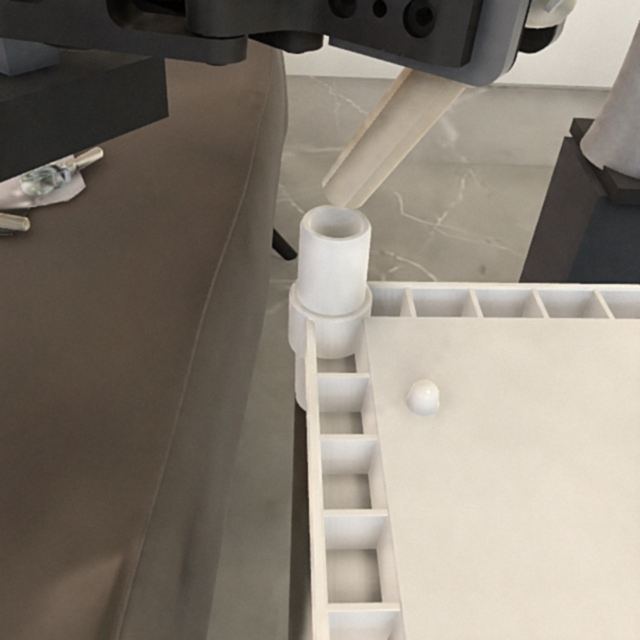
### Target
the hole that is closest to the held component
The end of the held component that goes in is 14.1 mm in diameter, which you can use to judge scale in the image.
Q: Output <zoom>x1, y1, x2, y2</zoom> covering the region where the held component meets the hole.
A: <zoom>240, 50, 500, 310</zoom>
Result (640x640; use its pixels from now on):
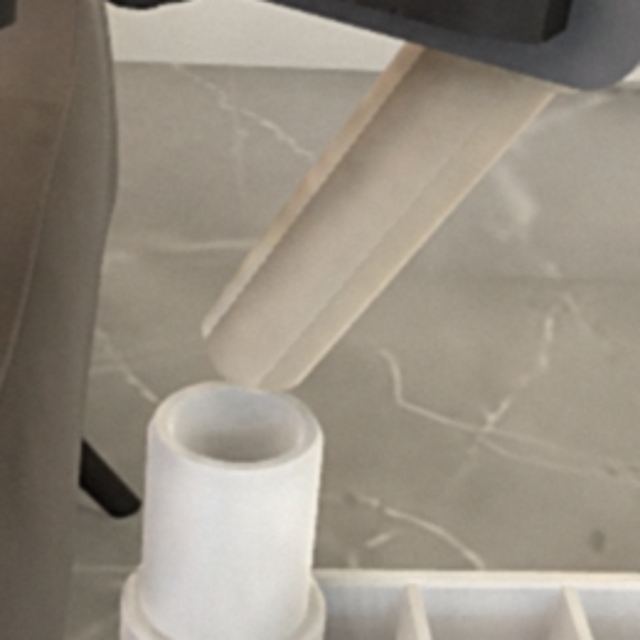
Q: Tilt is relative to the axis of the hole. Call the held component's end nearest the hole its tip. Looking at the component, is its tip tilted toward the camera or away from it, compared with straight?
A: away
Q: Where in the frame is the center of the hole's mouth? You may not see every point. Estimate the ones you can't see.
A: (236,423)
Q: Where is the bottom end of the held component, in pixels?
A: (243,354)
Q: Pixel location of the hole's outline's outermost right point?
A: (303,428)
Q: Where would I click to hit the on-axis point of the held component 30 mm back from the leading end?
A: (390,162)
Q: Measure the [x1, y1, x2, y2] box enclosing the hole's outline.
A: [169, 388, 302, 461]
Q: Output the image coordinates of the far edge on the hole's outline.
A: (239,388)
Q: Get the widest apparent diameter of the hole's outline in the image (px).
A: 133 px
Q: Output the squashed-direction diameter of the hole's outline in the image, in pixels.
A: 72 px
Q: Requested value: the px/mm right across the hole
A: 8.7
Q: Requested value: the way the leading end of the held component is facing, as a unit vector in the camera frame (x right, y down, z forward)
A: [-0.45, 0.46, 0.76]
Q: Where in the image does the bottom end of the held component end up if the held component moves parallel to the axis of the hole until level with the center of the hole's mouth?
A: (238,425)
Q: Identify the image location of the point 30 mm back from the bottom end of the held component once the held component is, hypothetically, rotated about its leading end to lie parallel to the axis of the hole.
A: (263,85)
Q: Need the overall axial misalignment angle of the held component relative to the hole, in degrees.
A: 29°
